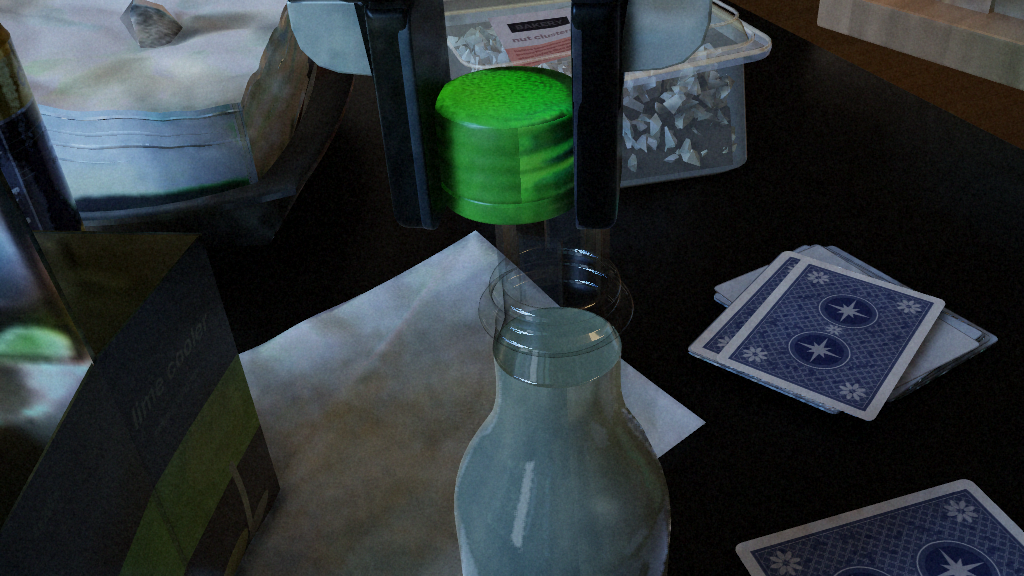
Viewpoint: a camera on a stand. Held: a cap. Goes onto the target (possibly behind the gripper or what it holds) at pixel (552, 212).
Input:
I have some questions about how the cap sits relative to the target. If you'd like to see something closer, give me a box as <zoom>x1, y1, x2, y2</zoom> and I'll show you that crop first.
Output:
<zoom>360, 0, 710, 350</zoom>
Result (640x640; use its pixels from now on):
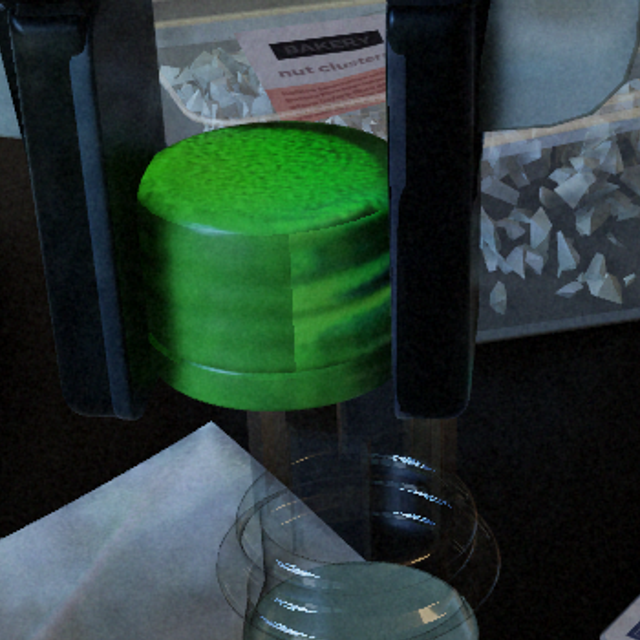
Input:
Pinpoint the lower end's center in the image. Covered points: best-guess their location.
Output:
[282, 343]
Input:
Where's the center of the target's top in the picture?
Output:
[351, 388]
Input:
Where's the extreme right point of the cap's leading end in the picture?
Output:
[418, 337]
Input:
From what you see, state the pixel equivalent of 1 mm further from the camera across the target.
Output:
5.3
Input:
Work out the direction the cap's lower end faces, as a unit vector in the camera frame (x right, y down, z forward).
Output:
[0.05, 0.82, 0.57]
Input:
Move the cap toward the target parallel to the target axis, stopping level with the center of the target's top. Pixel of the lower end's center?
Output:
[285, 395]
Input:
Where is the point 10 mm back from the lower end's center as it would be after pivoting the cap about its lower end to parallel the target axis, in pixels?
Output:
[276, 247]
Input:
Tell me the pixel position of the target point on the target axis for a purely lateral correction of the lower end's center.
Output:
[349, 336]
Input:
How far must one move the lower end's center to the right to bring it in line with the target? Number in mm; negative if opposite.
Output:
6.4
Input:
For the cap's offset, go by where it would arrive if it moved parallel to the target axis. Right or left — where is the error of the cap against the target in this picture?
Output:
Left
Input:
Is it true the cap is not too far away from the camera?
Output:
Yes
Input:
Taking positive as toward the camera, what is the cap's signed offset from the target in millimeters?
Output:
+0.8 mm
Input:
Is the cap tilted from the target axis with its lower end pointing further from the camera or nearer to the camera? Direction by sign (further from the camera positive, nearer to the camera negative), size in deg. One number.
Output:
-1
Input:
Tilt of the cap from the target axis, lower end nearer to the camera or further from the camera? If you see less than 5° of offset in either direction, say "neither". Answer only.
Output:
neither
